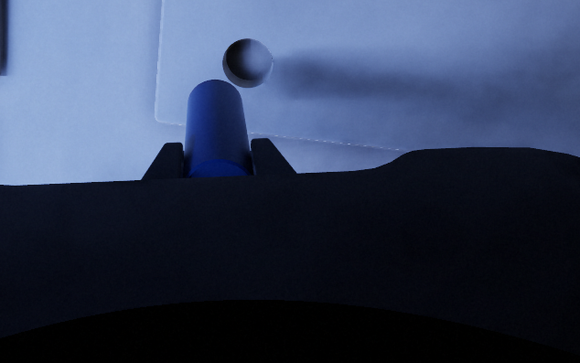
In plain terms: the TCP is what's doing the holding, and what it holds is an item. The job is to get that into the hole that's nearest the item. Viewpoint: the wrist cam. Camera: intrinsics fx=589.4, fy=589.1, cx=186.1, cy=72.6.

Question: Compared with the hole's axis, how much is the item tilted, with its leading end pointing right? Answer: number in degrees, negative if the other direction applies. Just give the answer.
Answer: -7
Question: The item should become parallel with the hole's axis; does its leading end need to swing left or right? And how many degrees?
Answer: 7° right
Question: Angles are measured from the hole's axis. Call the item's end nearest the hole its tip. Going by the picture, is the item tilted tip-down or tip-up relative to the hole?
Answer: tip-up
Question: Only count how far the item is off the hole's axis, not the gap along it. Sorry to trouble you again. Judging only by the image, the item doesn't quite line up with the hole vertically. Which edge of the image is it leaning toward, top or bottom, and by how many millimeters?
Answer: Bottom, 7.1 mm
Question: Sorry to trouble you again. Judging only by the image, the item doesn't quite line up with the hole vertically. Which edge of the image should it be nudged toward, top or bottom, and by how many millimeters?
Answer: Top, 7.1 mm
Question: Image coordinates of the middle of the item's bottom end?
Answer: (214, 104)
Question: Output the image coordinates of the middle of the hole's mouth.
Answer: (247, 63)
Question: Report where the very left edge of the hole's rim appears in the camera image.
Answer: (222, 62)
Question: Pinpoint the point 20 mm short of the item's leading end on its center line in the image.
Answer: (216, 134)
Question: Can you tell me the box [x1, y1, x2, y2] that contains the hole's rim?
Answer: [222, 38, 272, 87]
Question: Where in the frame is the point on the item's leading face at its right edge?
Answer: (242, 104)
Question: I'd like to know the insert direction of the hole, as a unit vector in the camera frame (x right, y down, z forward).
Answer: [0.15, -0.18, 0.97]
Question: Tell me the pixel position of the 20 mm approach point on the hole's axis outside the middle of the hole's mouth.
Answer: (244, 73)
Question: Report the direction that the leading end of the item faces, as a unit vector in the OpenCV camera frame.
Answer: [0.03, -0.33, 0.94]
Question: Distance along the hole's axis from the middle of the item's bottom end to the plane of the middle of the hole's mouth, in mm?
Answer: Unclear when looking along the axis: roughly 19 to 40 mm. A side view would settle it.
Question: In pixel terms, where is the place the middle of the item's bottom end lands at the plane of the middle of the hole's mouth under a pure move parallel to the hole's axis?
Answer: (223, 83)
